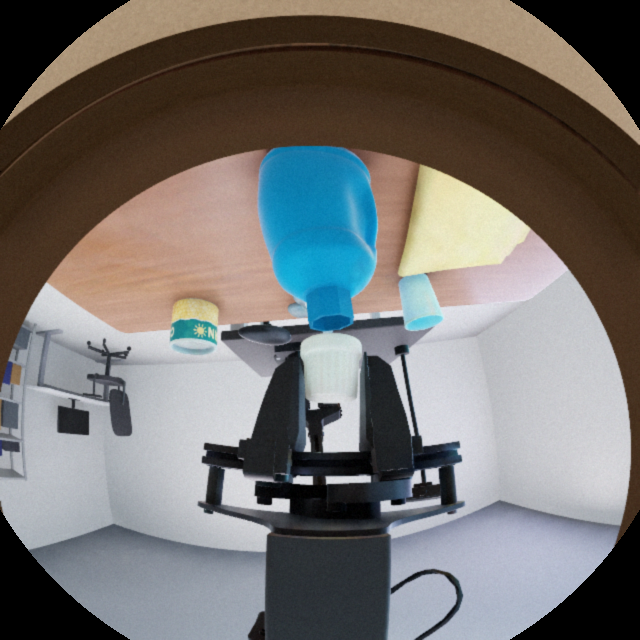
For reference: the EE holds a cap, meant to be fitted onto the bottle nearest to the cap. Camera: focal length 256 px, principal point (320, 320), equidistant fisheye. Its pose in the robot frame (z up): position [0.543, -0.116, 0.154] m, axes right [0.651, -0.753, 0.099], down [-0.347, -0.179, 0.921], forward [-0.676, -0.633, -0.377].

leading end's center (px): (331, 344)
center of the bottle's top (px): (331, 323)
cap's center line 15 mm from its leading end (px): (331, 378)
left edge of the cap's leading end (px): (301, 345)
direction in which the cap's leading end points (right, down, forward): [0.01, -0.89, 0.46]
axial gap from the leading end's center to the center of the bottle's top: 8.8 mm
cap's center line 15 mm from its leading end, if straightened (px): (335, 379)
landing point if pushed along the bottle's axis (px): (328, 325)
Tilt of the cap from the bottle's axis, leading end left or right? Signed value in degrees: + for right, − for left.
6
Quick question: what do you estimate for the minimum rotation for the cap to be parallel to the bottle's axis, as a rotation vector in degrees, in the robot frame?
[8, 0, 0]
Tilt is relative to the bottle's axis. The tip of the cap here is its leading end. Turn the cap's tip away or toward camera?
toward
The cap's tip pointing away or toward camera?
away
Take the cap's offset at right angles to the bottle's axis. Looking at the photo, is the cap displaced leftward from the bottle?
Yes
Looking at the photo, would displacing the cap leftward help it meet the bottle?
No
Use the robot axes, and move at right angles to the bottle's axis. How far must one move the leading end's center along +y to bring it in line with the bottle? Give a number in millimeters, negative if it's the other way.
1.0
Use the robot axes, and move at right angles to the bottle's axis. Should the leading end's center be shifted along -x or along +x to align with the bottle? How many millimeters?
2.7 mm +x
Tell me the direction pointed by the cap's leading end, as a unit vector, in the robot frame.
[0.00, -0.14, -0.99]
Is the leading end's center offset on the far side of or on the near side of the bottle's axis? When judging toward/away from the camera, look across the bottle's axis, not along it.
far side
